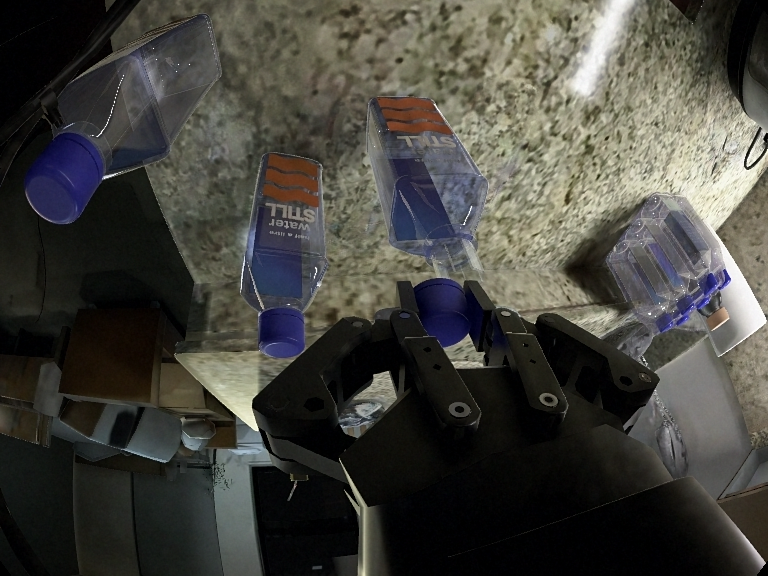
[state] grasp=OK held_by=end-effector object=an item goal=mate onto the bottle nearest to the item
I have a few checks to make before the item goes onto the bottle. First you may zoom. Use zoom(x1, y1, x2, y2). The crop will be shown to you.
zoom(330, 210, 500, 380)
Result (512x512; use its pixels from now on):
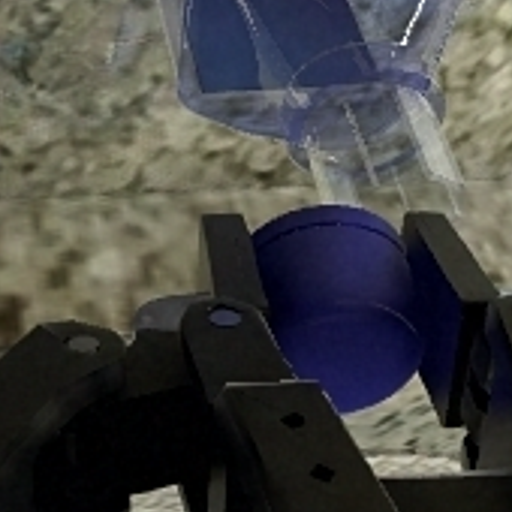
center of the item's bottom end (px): (319, 269)
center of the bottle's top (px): (400, 217)
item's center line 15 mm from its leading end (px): (330, 334)
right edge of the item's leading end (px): (404, 246)
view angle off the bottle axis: 60 deg
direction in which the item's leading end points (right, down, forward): [-0.02, -0.70, 0.72]
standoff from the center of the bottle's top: 4.8 mm
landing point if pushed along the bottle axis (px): (313, 247)
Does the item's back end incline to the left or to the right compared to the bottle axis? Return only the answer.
left
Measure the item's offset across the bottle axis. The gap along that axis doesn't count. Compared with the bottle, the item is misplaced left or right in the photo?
Left
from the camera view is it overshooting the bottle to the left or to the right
to the left
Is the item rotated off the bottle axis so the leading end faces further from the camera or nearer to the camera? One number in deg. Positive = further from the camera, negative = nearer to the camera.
14
